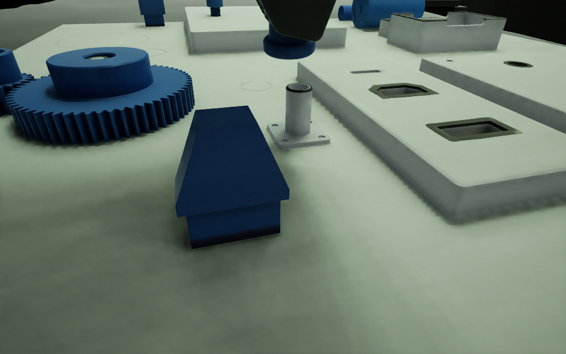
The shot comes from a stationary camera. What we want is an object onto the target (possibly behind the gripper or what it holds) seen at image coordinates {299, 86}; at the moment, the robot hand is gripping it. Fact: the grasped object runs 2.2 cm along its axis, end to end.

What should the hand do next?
Tilt the object's top 7.7 degrees away from the viewer, pivoting on its bottom. Move the object 3.3 mm to the right and 2.9 mm away from the viewer. Then guide it straight on.
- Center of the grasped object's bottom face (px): [289, 50]
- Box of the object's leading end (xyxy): [263, 42, 314, 60]
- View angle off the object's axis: 70.8 degrees
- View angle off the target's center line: 72.9 degrees
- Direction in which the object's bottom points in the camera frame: [0.00, 0.77, 0.64]
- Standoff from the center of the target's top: 11.2 mm
